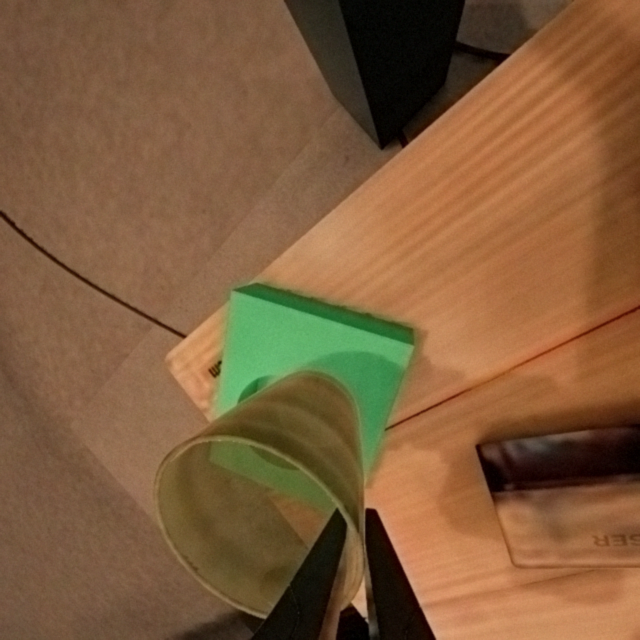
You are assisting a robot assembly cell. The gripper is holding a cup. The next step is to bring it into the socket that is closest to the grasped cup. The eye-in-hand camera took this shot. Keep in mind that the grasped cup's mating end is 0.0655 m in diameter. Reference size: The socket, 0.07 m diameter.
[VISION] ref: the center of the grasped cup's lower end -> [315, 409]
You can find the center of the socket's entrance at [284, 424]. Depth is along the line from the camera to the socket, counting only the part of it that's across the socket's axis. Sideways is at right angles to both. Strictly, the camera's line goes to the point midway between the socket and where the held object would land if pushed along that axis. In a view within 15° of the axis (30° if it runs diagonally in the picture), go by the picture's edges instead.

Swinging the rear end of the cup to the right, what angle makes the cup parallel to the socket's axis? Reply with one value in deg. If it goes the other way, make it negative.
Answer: 0
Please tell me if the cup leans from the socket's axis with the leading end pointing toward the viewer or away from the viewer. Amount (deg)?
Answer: 0°
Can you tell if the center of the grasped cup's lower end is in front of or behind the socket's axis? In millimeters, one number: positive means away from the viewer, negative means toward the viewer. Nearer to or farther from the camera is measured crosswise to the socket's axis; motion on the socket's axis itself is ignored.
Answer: -26.0
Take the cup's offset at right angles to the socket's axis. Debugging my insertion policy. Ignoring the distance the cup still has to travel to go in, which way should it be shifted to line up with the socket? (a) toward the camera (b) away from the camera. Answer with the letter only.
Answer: b
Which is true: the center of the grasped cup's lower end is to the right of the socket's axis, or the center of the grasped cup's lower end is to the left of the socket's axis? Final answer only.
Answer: Right
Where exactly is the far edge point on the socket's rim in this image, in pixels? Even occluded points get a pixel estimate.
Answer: [263, 459]
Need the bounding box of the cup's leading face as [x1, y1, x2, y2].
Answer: [274, 368, 358, 447]
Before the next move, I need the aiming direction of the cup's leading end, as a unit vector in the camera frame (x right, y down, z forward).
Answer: [0.27, -0.26, 0.93]
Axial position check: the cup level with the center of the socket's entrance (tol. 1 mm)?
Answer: No
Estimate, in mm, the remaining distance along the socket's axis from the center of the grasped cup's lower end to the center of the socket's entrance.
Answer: 4.7 mm
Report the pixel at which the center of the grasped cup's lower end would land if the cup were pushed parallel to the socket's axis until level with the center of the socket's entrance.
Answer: [317, 405]
